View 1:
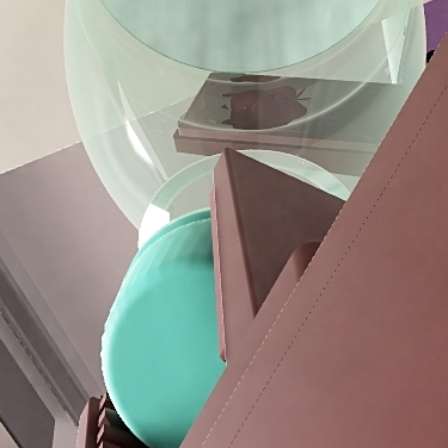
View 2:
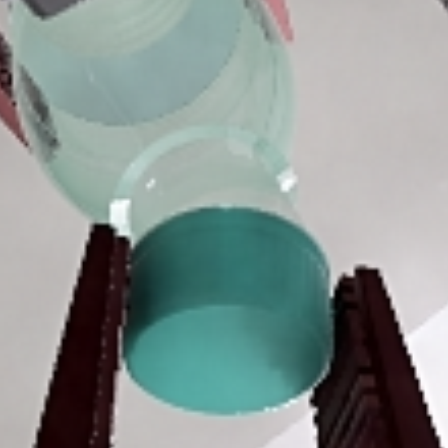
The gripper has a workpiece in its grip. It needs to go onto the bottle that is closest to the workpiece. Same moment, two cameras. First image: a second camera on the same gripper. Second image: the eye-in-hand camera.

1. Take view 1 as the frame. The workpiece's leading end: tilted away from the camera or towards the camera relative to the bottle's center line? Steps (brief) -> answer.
Leading end at [238, 316]
10 mm back along its center line: [228, 348]
If it were straight, that would be at [239, 366]
The difference has a component of 15.5 px towards the camera
At about 5.47 px/mm, that's 15.5 / 5.47 = 2.8 mm
Its tail end leans asin(2.8 / 10) = 16° that way, so its leading end points away from the camera
=> away
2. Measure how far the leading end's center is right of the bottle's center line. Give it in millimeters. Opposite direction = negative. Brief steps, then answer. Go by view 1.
Leading end at [238, 316], bottle at [252, 249]
Gap along the axis ≈ 16.0 mm
Pushed straight on, it lands at [237, 245]
Its miss has a component of 15.0 px left
Scale that way ≈ 6.78 px/mm
Offset = 15.0 / 6.78 = 2.2 mm
=> -2.2
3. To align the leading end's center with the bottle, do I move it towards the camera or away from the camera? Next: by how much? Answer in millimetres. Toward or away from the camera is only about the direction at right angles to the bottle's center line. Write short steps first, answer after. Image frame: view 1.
View 1: leading end at [238, 316], bottle at [252, 249]
View 2: leading end at [227, 277], bottle at [206, 213]
Let g be the gap along the axis, d the offset away from view 1's camera, and s the offset to the right in view 1
s ≈ -2.2 mm
In view 1 it looks 9.3 mm out along the axis: 0.63 g + 0.78 d + 0.01 s = 9.3
In view 2 it looks -1.0 mm across the axis (right is positive): 1.0 d + 0.03 s = -1.0
Solving: g = 16.0 mm, d = -0.9 mm
=> away, 0.9 mm
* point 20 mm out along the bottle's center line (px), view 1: [255, 340]
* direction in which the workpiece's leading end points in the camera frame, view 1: [0.12, -0.43, 0.90]
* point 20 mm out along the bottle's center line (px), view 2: [234, 280]
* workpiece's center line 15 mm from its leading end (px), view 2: [227, 352]
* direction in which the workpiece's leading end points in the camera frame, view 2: [-0.03, -0.66, 0.75]
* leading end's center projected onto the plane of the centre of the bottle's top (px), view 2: [205, 224]
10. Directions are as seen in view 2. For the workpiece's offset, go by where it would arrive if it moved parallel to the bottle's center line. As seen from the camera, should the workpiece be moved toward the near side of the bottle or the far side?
near
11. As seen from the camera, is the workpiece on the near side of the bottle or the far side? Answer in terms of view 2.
far
